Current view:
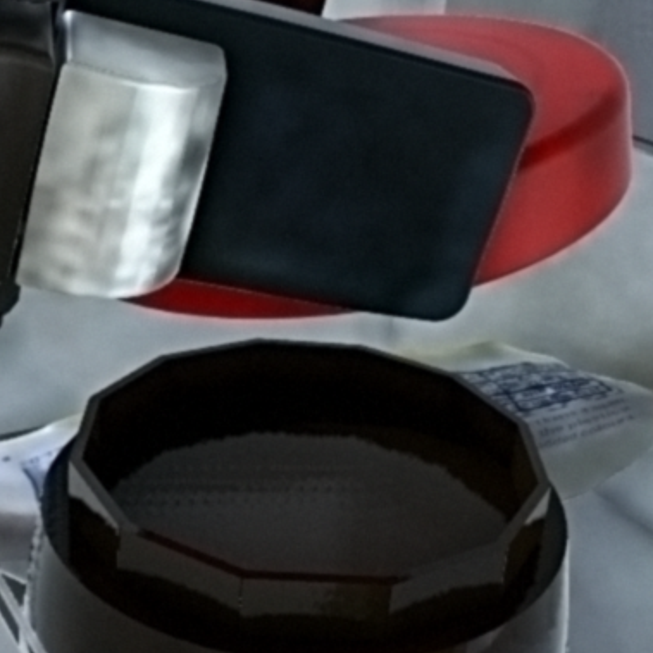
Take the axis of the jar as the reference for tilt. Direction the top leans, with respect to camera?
Toward the camera.

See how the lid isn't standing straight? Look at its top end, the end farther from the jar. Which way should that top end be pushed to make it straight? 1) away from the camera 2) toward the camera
1

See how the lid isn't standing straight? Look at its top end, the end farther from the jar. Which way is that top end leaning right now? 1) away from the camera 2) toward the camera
2

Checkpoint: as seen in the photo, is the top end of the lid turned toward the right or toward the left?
left

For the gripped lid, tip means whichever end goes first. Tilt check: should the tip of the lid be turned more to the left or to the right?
left
